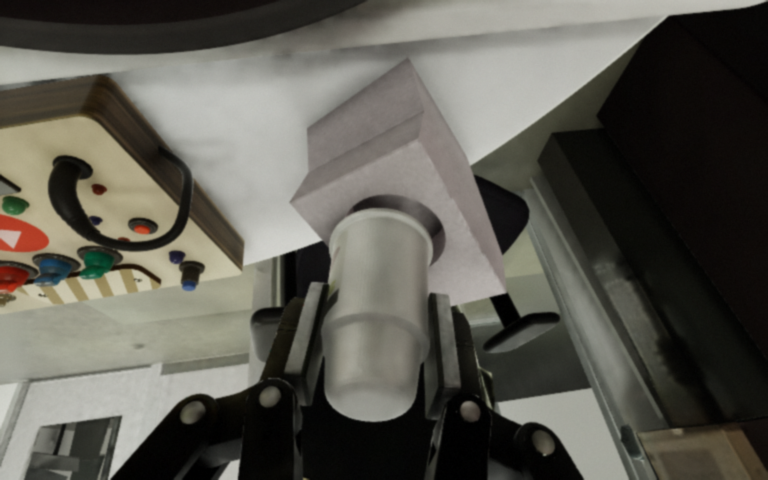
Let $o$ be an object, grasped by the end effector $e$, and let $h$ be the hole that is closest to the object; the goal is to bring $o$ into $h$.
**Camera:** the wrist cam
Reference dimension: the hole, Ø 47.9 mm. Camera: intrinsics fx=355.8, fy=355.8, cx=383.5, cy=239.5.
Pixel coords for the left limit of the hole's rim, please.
[342, 225]
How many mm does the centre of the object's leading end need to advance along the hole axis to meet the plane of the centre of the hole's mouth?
6.2 mm
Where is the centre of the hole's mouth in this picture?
[393, 238]
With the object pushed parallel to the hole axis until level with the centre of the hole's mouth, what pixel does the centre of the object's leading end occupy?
[383, 240]
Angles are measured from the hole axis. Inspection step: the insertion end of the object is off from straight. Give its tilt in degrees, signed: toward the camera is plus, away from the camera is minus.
-2°
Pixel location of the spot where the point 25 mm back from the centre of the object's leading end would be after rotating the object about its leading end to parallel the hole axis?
[370, 291]
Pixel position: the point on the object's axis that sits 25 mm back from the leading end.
[377, 290]
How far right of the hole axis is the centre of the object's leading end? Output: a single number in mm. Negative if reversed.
-4.1
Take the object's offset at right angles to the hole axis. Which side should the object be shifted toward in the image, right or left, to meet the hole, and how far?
Right, 4.1 mm
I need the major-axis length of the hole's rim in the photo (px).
104
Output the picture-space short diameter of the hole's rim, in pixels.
78
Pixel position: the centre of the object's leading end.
[381, 249]
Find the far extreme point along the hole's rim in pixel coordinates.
[384, 272]
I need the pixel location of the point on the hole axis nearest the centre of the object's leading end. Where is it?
[390, 247]
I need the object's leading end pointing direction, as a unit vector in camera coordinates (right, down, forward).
[0.04, -0.64, 0.77]
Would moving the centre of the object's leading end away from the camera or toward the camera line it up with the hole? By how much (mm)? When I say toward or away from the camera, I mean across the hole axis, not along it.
2.9 mm toward
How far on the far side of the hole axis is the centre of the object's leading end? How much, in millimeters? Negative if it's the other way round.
2.9
